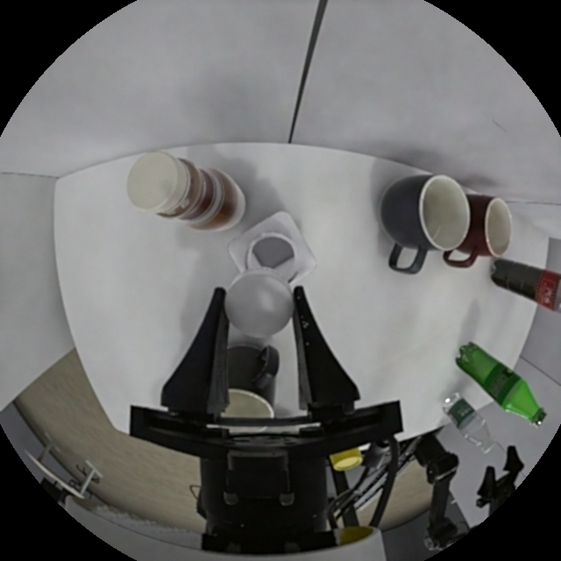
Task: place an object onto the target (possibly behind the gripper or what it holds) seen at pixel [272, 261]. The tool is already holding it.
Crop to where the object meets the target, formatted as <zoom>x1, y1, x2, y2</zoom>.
<zoom>150, 170, 370, 390</zoom>
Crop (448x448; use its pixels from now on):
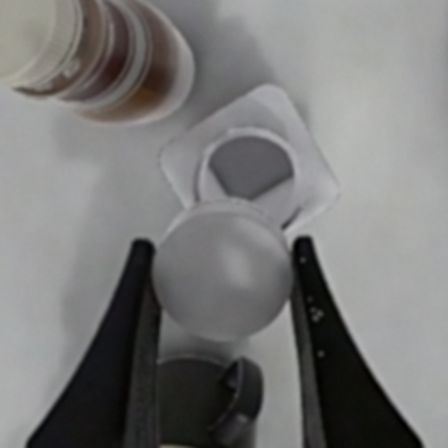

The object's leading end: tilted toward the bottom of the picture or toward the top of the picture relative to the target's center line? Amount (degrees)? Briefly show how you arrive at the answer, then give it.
Leading end at (225, 260)
10 mm back along its center line: (223, 272)
If it were straight, that would be at (223, 271)
The difference has a component of 0.8 px toward the bottom of the picture
At about 3.15 px/mm, that's 0.8 / 3.15 = 0.3 mm
Its back end leans asin(0.3 / 10) = 2° that way, so its leading end points toward the top of the picture
So: up, 2 degrees

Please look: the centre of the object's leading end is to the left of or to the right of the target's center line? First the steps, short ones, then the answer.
Leading end at (225, 260), target at (249, 186)
Gap along the axis ≈ 4.2 mm
Pushed straight on, it lands at (225, 256)
Its miss has a component of 25.4 px to the left
Scale that way ≈ 3.12 px/mm
Offset = 25.4 / 3.12 = 8.1 mm
So: left

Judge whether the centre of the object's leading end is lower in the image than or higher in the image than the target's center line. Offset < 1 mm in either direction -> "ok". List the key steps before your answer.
Leading end at (225, 260), target at (249, 186)
Gap along the axis ≈ 4.2 mm
Pushed straight on, it lands at (225, 256)
Its miss has a component of 69.6 px toward the bottom of the picture
Scale that way ≈ 3.03 px/mm
Offset = 69.6 / 3.03 = 23.0 mm
So: lower

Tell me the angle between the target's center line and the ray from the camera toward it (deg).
9 degrees

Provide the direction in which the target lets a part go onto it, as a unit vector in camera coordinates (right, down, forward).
[-0.04, -0.25, 0.97]

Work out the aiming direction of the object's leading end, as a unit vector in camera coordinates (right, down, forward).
[-0.04, -0.27, 0.96]
